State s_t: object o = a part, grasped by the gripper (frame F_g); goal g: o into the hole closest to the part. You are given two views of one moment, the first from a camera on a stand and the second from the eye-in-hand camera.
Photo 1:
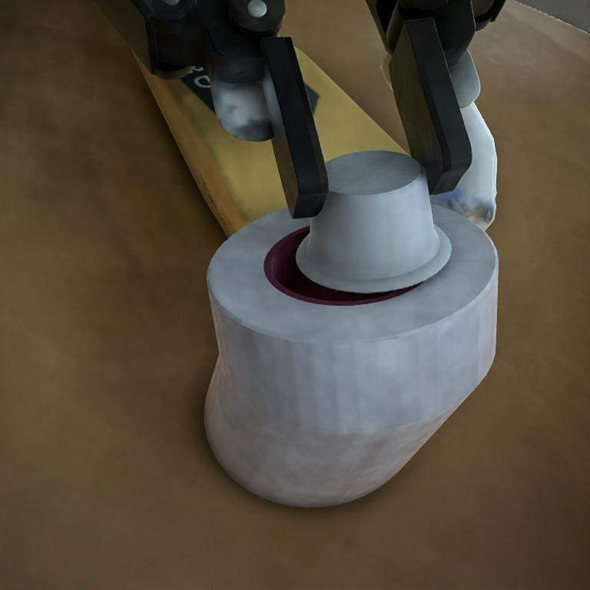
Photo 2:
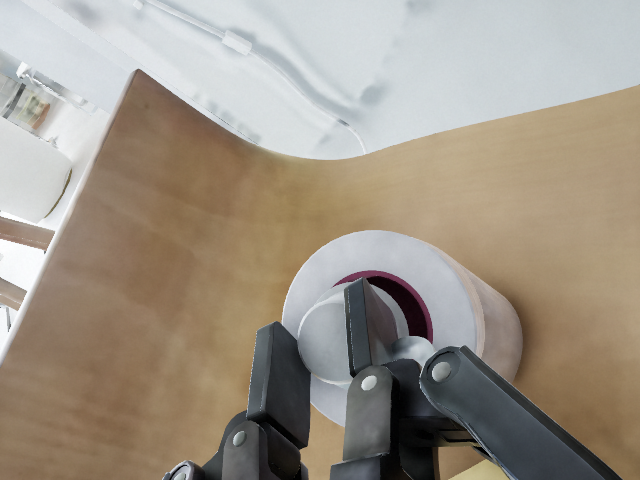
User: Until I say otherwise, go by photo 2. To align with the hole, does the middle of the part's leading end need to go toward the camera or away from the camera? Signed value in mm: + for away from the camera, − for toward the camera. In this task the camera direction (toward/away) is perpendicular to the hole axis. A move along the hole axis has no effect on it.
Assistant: -5.9

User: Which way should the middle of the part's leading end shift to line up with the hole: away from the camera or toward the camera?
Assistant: Toward
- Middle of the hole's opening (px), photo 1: [350, 258]
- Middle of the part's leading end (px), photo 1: [372, 252]
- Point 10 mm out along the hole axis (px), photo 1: [347, 223]
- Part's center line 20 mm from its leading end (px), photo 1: [367, 180]
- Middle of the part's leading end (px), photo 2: [356, 335]
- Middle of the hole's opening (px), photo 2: [371, 331]
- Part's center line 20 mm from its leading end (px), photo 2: [337, 341]
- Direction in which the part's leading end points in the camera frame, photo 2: [0.38, 0.08, 0.92]
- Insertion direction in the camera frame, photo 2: [0.39, 0.07, 0.92]
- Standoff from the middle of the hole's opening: 0.8 mm
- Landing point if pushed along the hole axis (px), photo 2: [356, 335]
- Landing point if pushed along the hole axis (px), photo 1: [373, 255]

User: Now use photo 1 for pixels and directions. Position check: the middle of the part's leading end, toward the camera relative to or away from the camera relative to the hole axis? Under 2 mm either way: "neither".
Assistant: neither
